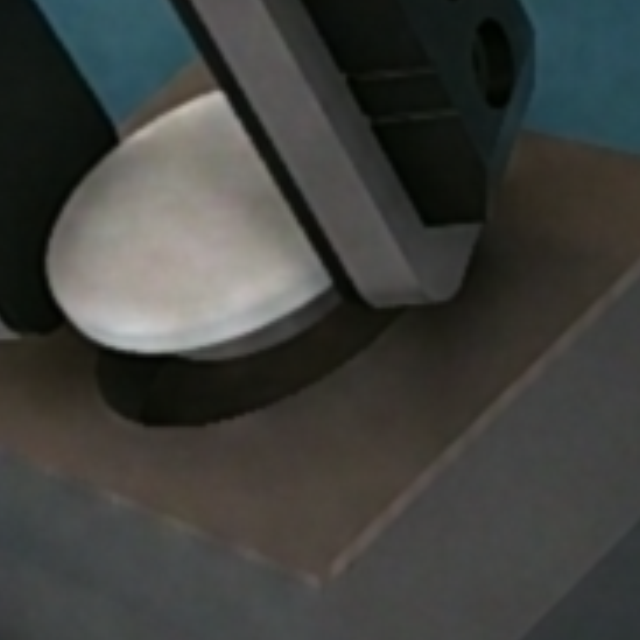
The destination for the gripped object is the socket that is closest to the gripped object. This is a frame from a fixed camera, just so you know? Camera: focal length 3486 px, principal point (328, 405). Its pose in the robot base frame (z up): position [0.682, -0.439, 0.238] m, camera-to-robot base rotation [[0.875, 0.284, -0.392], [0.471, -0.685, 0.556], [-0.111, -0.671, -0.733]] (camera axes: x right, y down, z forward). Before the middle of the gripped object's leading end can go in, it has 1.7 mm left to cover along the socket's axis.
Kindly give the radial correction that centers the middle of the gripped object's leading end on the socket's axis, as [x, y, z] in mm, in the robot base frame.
[0.1, 0.0, 0.0]
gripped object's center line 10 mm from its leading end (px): (208, 176)
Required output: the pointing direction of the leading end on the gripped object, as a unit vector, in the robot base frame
[0.31, 0.01, -0.95]
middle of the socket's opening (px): (270, 290)
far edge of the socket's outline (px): (222, 212)
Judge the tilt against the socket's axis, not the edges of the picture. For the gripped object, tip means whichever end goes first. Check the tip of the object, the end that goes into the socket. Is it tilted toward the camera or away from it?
Away from it
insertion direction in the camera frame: [0.45, 0.73, 0.52]
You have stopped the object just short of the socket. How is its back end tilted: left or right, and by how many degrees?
Right, 3°
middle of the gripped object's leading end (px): (259, 274)
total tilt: 5°
